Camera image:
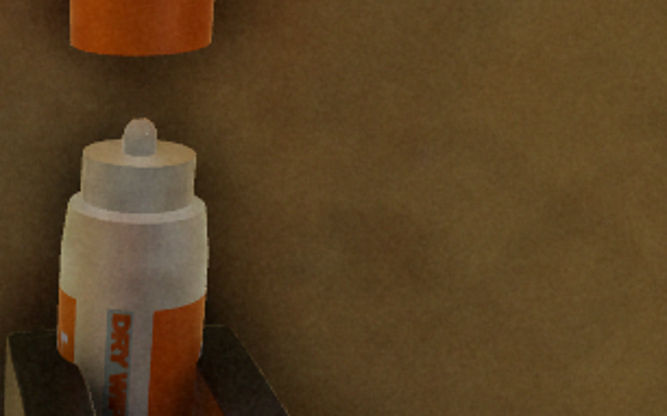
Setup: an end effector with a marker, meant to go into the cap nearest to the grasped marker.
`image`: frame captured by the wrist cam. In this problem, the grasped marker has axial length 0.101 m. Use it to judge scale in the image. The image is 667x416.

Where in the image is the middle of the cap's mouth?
[140, 41]

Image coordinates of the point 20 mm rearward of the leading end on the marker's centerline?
[131, 285]

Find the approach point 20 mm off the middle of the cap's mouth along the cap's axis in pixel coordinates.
[136, 213]

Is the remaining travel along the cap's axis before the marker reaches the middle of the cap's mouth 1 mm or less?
No

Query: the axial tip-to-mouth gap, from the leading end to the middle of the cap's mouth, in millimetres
8

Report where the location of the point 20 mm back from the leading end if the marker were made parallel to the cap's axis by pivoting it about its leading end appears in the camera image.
[137, 284]

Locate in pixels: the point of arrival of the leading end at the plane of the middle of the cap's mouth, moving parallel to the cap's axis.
[143, 44]

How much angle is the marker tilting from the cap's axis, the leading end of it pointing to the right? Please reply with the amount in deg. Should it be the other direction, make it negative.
2

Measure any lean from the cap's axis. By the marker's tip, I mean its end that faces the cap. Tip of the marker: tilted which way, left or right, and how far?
2° to the right

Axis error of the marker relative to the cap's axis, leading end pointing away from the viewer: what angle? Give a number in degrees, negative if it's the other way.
1
